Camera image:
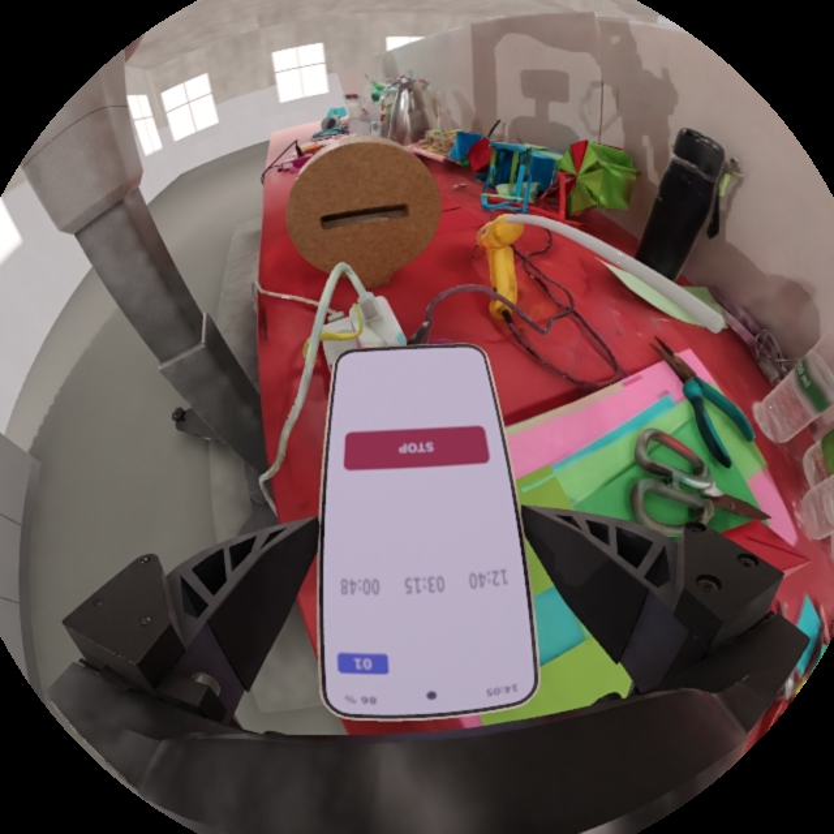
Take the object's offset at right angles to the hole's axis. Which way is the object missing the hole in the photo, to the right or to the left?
It's missing it to the right.
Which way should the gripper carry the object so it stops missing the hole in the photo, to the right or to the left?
It should carry it to the left.
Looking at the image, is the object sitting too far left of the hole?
No
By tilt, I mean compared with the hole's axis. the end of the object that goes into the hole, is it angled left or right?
right
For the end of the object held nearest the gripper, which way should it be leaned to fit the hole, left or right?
right
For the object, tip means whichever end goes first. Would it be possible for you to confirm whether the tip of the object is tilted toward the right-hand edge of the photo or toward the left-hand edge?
It is tilted toward the right-hand edge.
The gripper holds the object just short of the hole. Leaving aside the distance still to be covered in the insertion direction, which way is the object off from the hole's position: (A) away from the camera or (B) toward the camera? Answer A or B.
A
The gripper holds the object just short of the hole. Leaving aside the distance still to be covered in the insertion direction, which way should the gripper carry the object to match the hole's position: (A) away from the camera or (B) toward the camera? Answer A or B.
B
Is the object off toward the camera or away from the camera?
away from the camera
